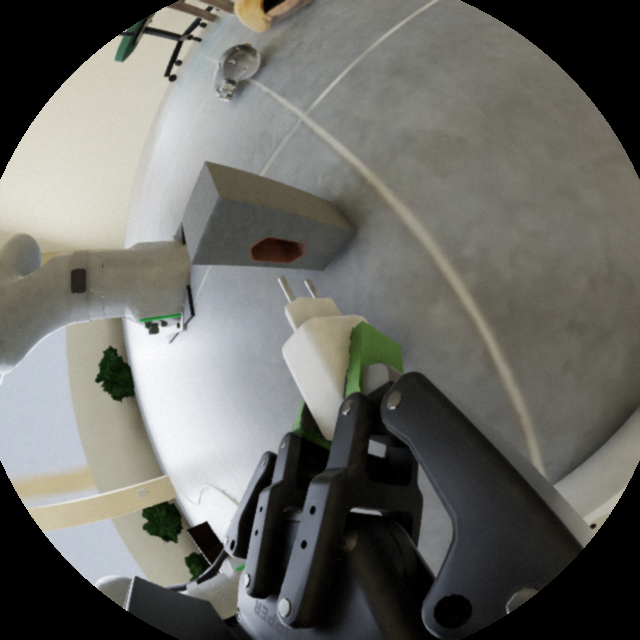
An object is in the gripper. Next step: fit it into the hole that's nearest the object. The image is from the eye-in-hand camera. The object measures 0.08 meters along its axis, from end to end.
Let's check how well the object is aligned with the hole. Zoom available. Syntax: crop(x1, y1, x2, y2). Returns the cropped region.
crop(180, 230, 380, 430)
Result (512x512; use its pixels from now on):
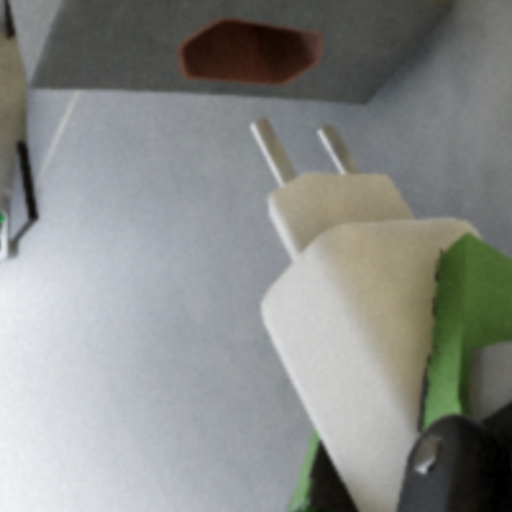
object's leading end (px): [294, 127]
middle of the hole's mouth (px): [254, 54]
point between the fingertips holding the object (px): [435, 323]
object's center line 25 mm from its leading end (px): [348, 224]
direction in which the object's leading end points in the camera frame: [-0.46, -0.81, 0.37]

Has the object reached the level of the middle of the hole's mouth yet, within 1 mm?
no
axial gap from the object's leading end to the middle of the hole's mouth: 12 mm
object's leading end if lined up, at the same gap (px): [278, 96]

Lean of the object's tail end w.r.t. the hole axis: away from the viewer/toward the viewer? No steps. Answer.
toward

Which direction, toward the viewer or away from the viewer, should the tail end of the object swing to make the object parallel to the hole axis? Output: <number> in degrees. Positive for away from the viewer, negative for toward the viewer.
4

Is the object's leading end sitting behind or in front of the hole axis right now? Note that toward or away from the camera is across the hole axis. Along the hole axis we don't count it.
behind

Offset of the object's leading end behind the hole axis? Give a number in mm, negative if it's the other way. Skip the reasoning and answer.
14

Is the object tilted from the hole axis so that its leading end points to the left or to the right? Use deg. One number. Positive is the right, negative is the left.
0

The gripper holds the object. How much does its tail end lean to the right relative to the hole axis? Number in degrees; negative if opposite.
0
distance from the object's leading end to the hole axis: 14 mm
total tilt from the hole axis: 4°
